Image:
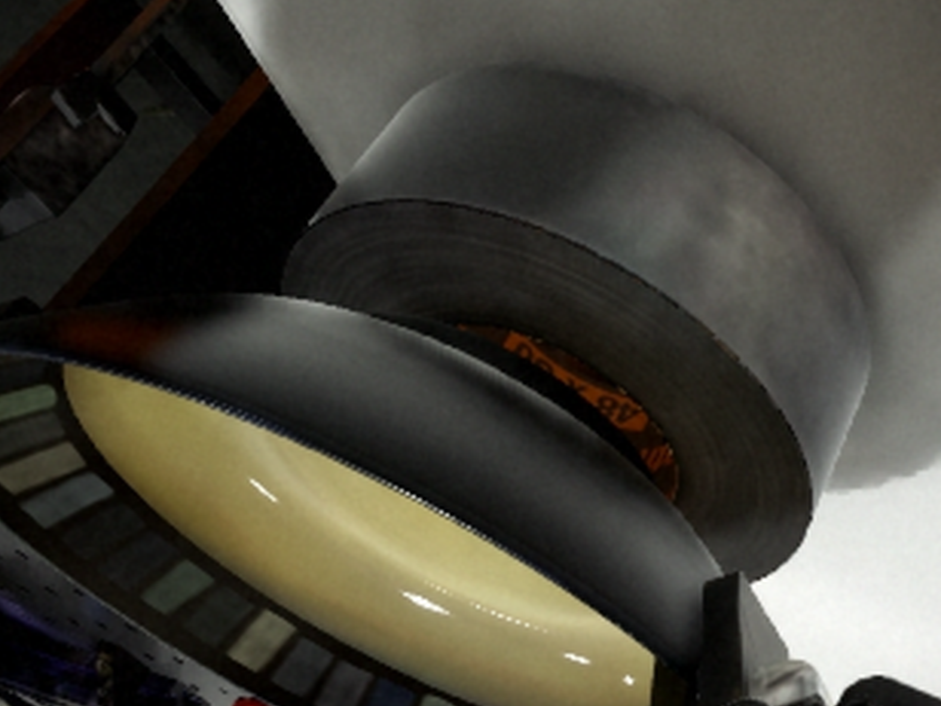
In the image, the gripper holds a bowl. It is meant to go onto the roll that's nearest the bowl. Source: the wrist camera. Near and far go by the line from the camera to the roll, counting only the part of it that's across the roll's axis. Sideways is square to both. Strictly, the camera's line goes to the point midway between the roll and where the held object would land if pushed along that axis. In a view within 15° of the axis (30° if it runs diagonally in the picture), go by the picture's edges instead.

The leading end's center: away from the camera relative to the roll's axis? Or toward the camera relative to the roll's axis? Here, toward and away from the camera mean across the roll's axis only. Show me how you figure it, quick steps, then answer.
Leading end at (486, 452), roll at (539, 433)
Gap along the axis ≈ 15.7 mm
Pushed straight on, it lands at (514, 404)
Its miss has a component of 11.9 px toward the camera
Scale that way ≈ 1.98 px/mm
Offset = 11.9 / 1.98 = 6.0 mm
Final answer: Toward
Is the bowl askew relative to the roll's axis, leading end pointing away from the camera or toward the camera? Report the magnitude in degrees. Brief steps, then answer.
If it were straight, the bowl would be seen about 62° from end-on
It's seen about 64° from end-on
Its tail end leans 64 - 62 = 2° away from the camera, so its leading end points toward the camera
Final answer: 2° toward
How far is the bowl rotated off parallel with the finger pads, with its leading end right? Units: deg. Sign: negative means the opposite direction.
30
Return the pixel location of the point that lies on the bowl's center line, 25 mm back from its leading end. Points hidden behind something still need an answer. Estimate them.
(439, 534)
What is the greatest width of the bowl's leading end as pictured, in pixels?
404
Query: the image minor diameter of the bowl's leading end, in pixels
179
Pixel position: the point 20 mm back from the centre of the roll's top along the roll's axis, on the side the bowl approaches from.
(506, 493)
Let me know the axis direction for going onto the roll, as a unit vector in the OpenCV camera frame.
[0.38, -0.81, 0.45]
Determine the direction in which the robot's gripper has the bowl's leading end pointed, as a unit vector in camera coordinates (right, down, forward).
[0.38, -0.82, 0.43]
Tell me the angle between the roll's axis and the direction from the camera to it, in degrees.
60
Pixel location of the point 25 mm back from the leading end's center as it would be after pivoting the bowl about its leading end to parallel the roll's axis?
(438, 533)
